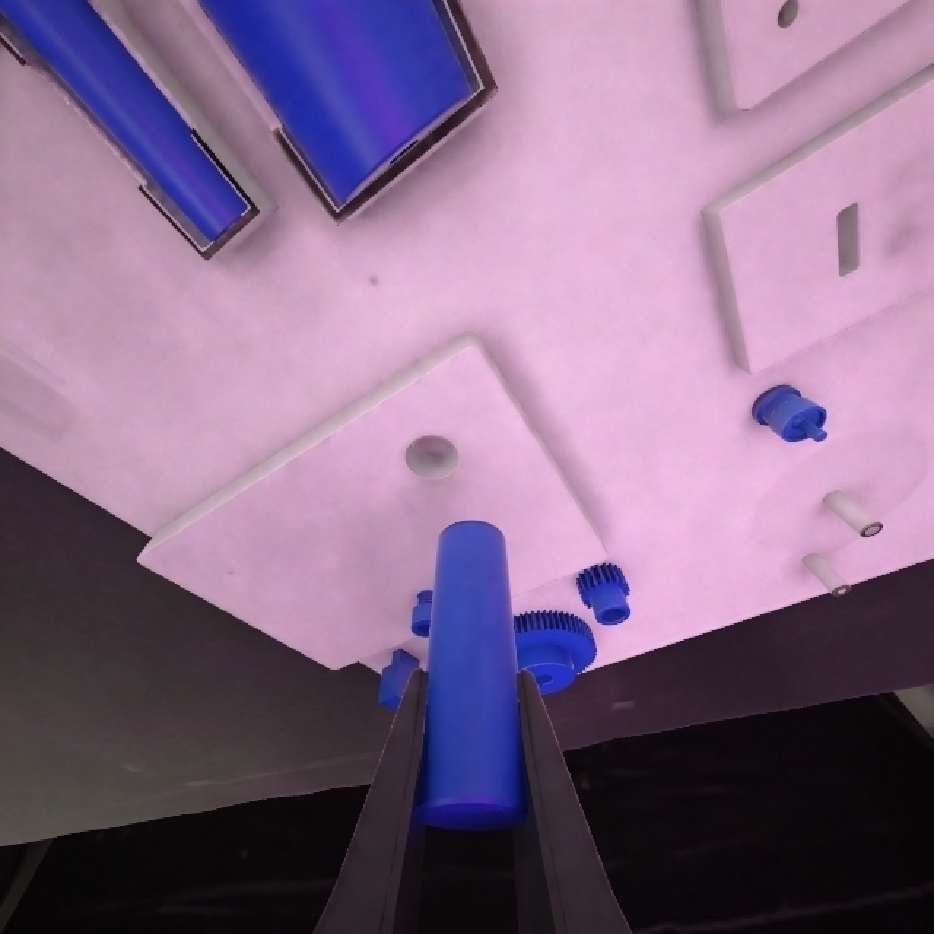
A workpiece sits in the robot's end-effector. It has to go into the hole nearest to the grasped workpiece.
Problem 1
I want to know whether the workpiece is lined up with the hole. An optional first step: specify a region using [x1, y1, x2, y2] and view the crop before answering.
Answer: [220, 400, 740, 920]
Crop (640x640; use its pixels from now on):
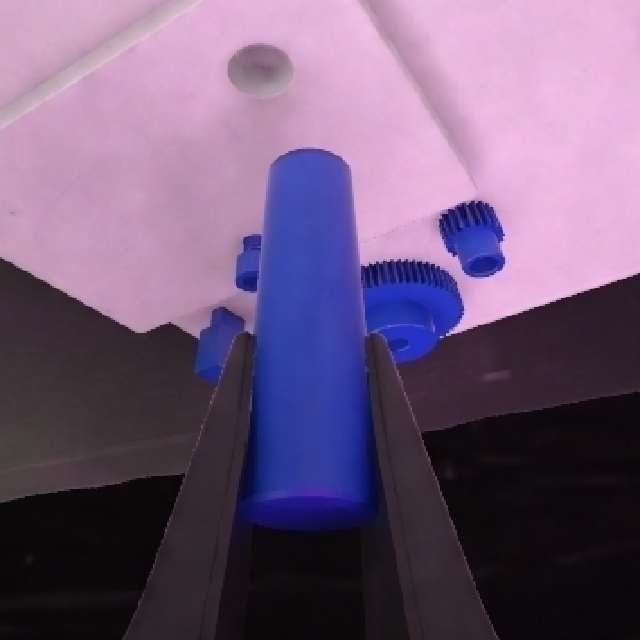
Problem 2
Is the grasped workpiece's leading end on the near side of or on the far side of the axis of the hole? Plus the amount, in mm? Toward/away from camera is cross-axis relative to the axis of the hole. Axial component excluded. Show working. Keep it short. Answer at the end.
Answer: Leading end at (309,176), hole at (260,72)
Gap along the axis ≈ 40.3 mm
Pushed straight in, it lands at (300,57)
Its miss has a component of 13.9 px to the near side
Scale that way ≈ 3.2 px/mm
Offset = 13.9 / 3.2 = 4.3 mm
=> 4.3 mm to the near side
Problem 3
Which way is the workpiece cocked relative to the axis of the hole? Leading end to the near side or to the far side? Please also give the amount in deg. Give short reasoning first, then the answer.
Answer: If it were straight, the workpiece would be seen about 48° from end-on
It's seen about 48° from end-on
Its back end leans 48 - 48 = 0°
=> 0°
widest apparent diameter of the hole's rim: 65 px
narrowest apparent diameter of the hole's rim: 53 px
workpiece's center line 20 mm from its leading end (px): (309,273)
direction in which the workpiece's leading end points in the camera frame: [0.01, -0.61, 0.79]
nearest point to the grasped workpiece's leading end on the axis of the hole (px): (256,192)
